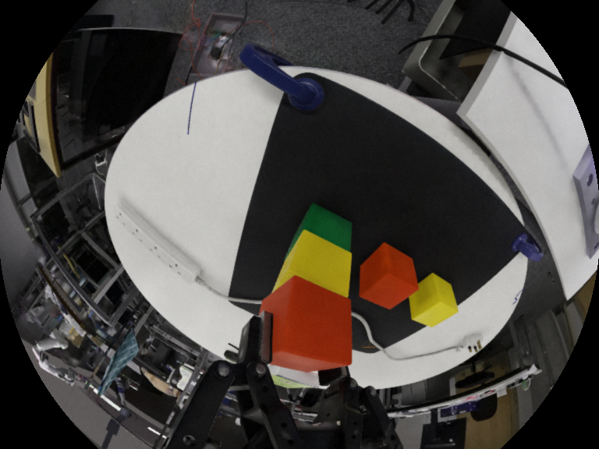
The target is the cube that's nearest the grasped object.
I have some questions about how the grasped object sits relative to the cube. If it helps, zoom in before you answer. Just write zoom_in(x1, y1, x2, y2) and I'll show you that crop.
zoom_in(210, 250, 380, 420)
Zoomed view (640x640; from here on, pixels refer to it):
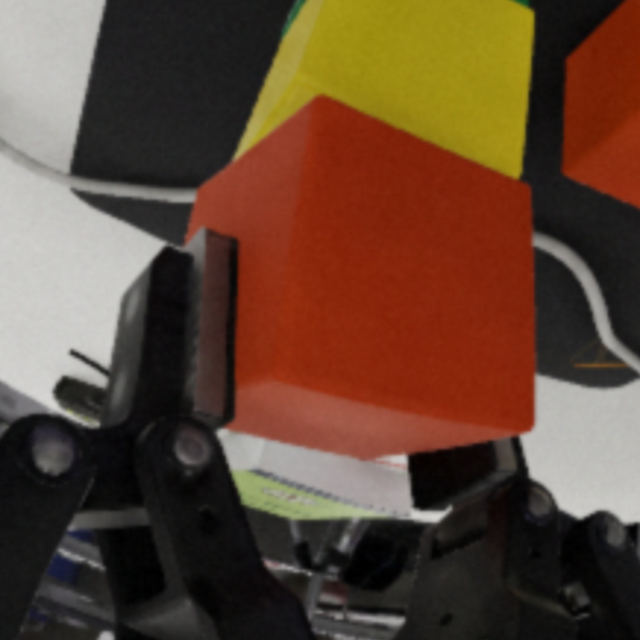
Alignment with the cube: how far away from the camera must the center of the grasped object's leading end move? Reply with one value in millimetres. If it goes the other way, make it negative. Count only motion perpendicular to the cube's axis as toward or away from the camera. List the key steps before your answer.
Leading end at [357, 188], cube at [360, 188]
Gap along the axis ≈ 4.5 mm
Pushed straight on, it lands at [362, 170]
Its miss has a component of 17.6 px toward the camera
Scale that way ≈ 2.6 px/mm
Offset = 17.6 / 2.6 = 6.8 mm
=> +6.8
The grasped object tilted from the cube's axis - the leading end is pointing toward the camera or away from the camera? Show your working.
Leading end at [357, 188]
30 mm back along its center line: [341, 327]
If it were straight, that would be at [321, 320]
The difference has a component of 4.2 px away from the camera
At about 2.04 px/mm, that's 4.2 / 2.04 = 2.1 mm
Its tail end leans asin(2.1 / 30) = 4° that way, so its leading end points toward the camera
=> Toward
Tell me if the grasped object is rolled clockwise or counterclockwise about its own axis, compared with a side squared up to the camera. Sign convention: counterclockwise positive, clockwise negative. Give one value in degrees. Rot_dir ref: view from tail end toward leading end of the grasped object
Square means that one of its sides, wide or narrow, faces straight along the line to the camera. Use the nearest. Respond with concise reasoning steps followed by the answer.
Across its leading end, its midline runs from [249, 143] to [452, 224]
Square to the camera, that would run from [235, 173] to [480, 198]
So it's rolled about 32° clockwise
=> -32
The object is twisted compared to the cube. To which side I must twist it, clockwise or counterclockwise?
Counterclockwise
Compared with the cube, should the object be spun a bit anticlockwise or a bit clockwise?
anticlockwise
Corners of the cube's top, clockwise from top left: [295, 77], [524, 179], [408, 268], [220, 189]
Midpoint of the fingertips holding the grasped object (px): [325, 290]
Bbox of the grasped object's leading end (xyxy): [195, 87, 534, 257]
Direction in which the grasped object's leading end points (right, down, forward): [0.11, -0.65, 0.75]
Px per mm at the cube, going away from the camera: 2.5
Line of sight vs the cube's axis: 57 degrees
